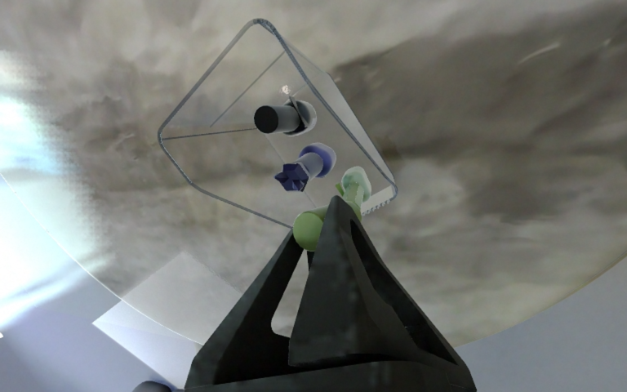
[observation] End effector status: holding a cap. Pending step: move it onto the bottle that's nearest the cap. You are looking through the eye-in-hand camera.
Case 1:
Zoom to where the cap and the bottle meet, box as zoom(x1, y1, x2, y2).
zoom(280, 170, 400, 290)
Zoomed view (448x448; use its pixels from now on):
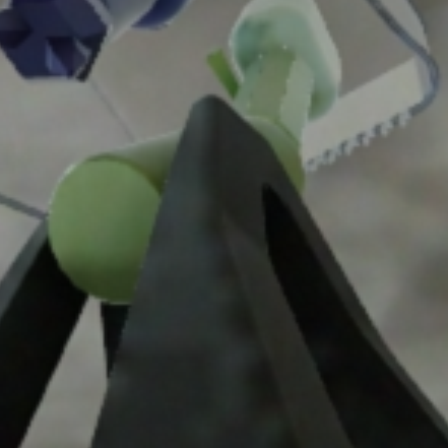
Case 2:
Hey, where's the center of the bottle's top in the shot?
[258, 153]
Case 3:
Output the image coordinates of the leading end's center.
[246, 174]
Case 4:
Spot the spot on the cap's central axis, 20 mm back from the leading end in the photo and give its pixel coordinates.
[198, 194]
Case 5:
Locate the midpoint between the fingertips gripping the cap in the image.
[168, 155]
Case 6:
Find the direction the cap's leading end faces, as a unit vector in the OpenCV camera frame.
[0.48, -0.06, 0.87]
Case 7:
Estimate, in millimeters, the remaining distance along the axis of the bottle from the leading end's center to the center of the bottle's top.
14.8 mm
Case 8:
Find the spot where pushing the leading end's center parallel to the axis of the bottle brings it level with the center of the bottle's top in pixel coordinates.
[256, 141]
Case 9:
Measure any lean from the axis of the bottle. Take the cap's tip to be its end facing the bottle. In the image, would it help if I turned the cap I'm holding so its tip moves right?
No
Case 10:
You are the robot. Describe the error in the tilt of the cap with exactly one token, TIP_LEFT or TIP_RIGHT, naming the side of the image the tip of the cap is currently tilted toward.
TIP_RIGHT
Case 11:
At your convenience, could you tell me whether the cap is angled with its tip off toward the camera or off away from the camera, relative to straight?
Away
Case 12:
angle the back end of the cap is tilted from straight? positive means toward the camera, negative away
+11°
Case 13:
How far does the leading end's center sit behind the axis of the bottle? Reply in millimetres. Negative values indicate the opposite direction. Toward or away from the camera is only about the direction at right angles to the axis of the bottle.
-2.2
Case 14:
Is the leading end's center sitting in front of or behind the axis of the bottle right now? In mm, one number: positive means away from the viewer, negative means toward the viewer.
-2.2
